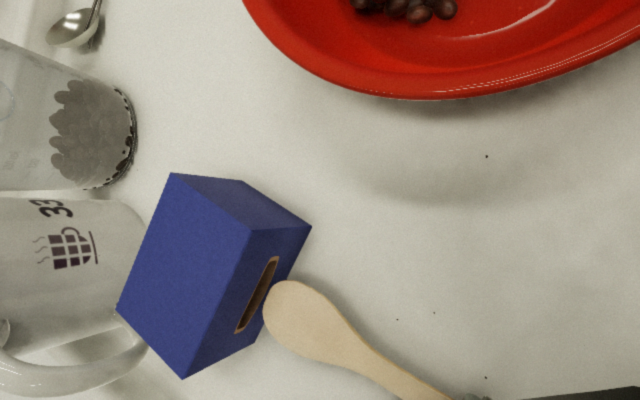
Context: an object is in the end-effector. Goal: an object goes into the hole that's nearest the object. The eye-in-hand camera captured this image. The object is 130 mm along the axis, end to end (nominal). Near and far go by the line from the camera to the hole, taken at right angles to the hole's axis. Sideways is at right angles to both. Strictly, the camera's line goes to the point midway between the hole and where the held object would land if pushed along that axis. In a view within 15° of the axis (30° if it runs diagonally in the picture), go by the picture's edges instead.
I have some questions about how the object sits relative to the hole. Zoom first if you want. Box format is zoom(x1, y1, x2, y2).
zoom(180, 80, 500, 400)
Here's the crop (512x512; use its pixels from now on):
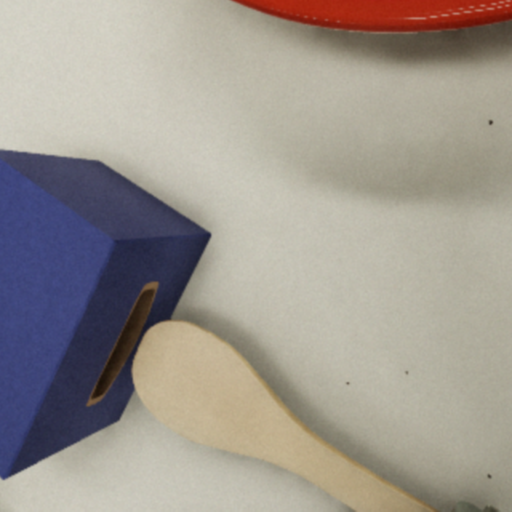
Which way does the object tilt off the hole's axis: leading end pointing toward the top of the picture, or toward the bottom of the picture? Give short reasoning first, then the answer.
Leading end at (139, 346)
50 mm back along its center line: (297, 447)
If it were straight, that would be at (286, 463)
The difference has a component of 19.4 px toward the top of the picture
At about 4.17 px/mm, that's 19.4 / 4.17 = 4.7 mm
Its rear end leans asin(4.7 / 50) = 5° that way, so its leading end points toward the bottom of the picture
=> Down
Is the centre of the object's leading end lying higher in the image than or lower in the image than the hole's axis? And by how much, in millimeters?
1.8 mm higher
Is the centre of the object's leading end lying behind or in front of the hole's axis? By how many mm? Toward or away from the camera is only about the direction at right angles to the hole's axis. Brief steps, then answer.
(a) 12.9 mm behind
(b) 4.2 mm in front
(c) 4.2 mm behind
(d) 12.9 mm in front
Leading end at (139, 346), hole at (125, 343)
Gap along the axis ≈ 2.0 mm
Pushed straight in, it lands at (134, 341)
Its miss has a component of 5.9 px away from the viewer
Scale that way ≈ 1.41 px/mm
Offset = 5.9 / 1.41 = 4.2 mm
=> c
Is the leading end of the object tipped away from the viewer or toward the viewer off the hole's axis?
Toward
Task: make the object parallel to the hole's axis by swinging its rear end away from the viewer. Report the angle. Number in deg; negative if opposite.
-3
